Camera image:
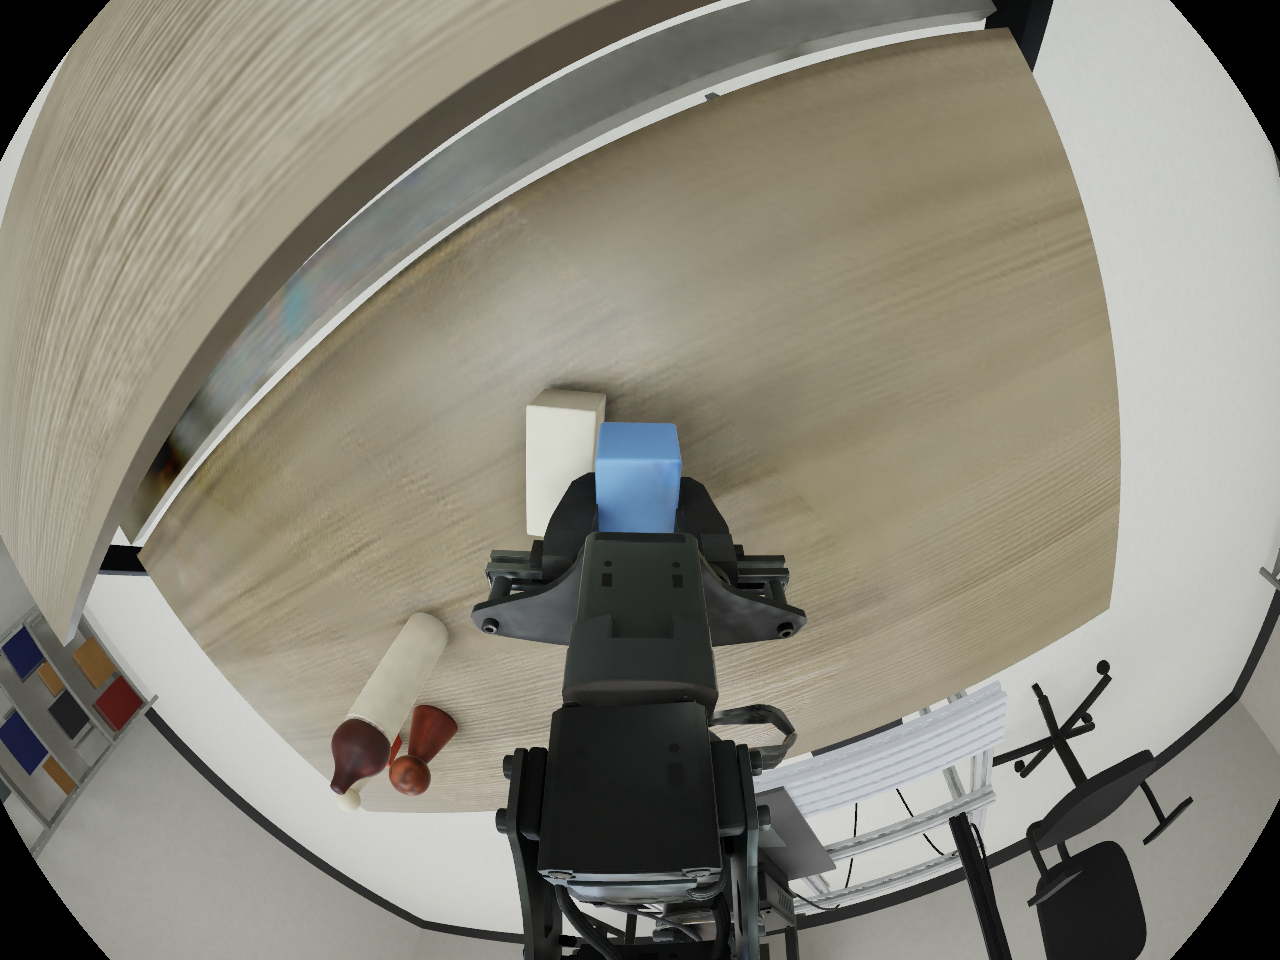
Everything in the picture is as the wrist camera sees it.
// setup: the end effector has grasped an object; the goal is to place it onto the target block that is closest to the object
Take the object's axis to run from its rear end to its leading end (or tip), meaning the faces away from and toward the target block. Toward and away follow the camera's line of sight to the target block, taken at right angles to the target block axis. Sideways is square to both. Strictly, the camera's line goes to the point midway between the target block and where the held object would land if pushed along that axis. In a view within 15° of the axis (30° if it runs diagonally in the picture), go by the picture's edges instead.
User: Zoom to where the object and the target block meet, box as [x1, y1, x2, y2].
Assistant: [470, 280, 840, 650]
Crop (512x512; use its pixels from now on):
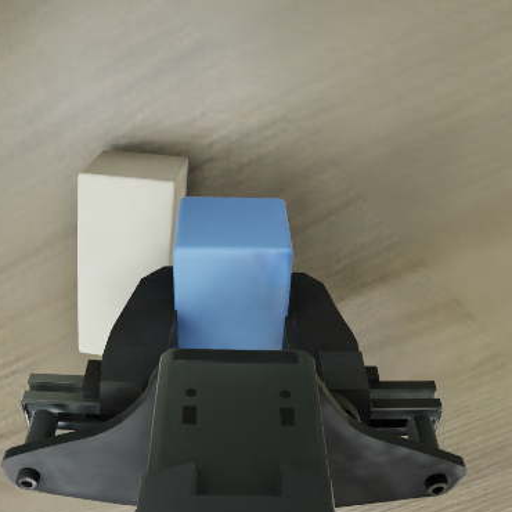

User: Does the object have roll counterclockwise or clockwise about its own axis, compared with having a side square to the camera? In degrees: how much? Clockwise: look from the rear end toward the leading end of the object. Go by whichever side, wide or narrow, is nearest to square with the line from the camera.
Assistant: 1.5° clockwise

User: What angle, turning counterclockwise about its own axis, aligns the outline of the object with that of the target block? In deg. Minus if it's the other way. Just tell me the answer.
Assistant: -3.8

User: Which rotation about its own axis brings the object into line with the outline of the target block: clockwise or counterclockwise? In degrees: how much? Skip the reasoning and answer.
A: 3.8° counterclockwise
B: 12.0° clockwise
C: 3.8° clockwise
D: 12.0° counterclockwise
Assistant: C

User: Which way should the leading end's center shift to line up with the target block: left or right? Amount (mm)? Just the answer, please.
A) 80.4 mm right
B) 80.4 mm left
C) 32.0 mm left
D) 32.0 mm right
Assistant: C

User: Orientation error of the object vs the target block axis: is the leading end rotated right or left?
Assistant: Left

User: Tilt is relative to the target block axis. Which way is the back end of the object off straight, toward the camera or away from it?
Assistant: Away from the camera, by 7.2°.
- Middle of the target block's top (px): x=122, y=273
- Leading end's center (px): x=230, y=288
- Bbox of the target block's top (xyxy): [77, 172, 175, 364]
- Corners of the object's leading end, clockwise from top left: x=179, y=195, x=285, y=196, x=273, y=366, x=183, y=365
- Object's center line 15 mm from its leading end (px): x=230, y=319
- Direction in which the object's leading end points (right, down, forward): [-0.01, -0.55, 0.83]
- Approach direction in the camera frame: [0.07, -0.41, 0.91]
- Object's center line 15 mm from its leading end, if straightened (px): x=225, y=311
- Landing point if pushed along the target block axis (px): x=231, y=279
